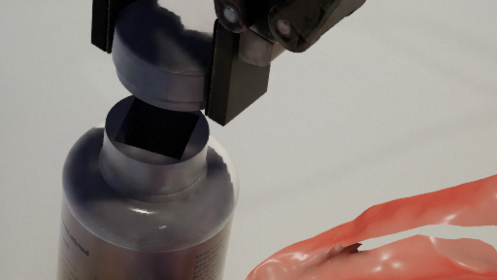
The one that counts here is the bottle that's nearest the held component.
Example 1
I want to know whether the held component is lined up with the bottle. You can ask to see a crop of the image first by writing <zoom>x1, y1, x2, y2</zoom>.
<zoom>30, 0, 250, 220</zoom>
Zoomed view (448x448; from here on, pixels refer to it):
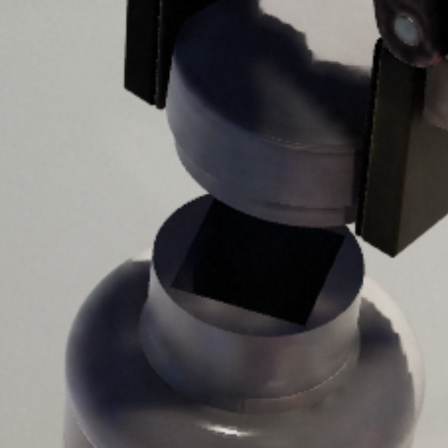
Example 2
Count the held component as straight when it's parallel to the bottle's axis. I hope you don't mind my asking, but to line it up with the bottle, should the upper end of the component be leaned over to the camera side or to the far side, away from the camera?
Camera side
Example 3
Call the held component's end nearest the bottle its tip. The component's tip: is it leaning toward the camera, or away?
toward
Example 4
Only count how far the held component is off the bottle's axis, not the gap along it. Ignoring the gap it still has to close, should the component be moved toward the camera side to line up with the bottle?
Yes
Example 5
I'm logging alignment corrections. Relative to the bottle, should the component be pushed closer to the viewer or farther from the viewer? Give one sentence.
It should be pushed closer to the viewer.
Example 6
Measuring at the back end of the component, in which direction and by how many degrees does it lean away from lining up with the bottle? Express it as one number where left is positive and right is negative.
-2.4°
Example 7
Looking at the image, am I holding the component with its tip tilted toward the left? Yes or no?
Yes
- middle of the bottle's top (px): (258, 260)
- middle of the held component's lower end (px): (296, 147)
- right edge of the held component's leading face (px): (417, 166)
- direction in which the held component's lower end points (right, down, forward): [-0.17, 0.75, 0.64]
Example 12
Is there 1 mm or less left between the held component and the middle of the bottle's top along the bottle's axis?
no
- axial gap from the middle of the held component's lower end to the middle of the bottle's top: 17.8 mm
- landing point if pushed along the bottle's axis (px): (285, 234)
